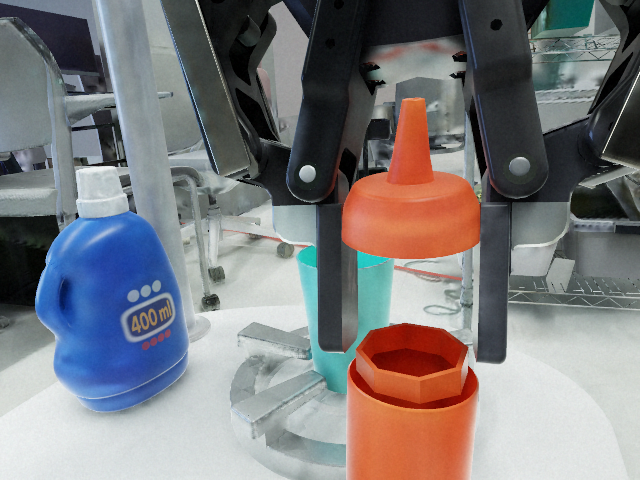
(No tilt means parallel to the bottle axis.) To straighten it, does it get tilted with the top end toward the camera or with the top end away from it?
Top away

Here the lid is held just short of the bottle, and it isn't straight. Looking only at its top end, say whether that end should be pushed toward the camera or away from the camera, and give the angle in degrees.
Away from the camera, 6°

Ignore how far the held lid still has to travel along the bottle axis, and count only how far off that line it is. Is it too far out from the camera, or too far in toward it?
Too far out from the camera, 4 mm.

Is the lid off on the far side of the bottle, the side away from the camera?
Yes

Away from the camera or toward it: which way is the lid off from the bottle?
away
